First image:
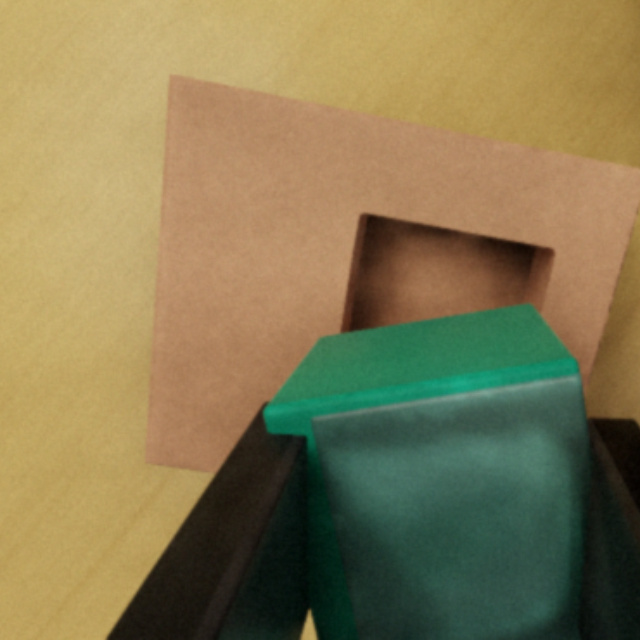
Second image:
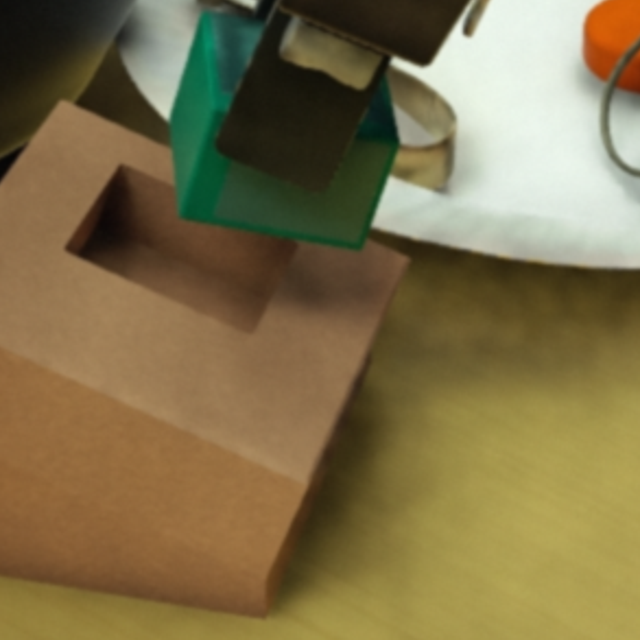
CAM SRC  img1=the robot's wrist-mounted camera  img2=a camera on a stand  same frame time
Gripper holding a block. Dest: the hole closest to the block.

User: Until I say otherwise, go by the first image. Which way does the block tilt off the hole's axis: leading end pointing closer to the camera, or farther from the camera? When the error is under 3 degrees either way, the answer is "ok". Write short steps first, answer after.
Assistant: If it were straight, the block would be seen about 31° from end-on
It's seen about 27° from end-on
Its back end leans 31 - 27 = 4° closer to the camera, so its leading end points farther from the camera
Answer: farther
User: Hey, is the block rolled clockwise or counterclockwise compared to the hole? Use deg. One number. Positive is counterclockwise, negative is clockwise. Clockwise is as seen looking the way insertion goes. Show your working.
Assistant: Across its leading end, its midline runs from (340, 439) to (547, 407)
Matched to the hole, that would run from (339, 405) to (545, 441)
So it's rolled about 20° counterclockwise
Answer: 20
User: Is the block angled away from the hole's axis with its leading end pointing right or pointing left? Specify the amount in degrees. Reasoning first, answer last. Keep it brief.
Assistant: Leading end at (443, 423)
20 mm back along its center line: (445, 505)
If it were straight, that would be at (447, 515)
The difference has a component of 1.7 px left
At about 8.44 px/mm, that's 1.7 / 8.44 = 0.2 mm
Its back end leans asin(0.2 / 20) = 1° that way, so its leading end points right
Answer: right, 1 degree
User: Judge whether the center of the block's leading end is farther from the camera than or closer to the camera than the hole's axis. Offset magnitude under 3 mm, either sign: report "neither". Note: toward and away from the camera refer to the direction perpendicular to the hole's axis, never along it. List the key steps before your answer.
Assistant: The first image: leading end at (443, 423), hole at (440, 327)
The second image: leading end at (263, 185), hole at (184, 246)
Let g be the gap along the axis, d the offset away from the first image's camera, and s the offset to the right in the first image
s ≈ -0.3 mm
In the first image it looks 15.1 mm out along the axis: 0.35 g + 0.94 d = 15.1
In the second image it looks 16.0 mm out along the axis: 0.85 g + 0.09 d + 0.52 s = 16.0
Solving: g = 18.0 mm, d = 9.4 mm
Answer: farther
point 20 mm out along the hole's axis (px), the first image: (442, 374)
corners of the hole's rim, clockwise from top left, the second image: (121, 161), (300, 243), (251, 336), (62, 250)
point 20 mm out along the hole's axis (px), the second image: (219, 161)
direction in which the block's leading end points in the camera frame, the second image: [-0.30, 0.79, 0.53]
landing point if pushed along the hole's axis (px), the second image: (231, 262)
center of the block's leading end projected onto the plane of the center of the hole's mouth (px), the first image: (440, 372)
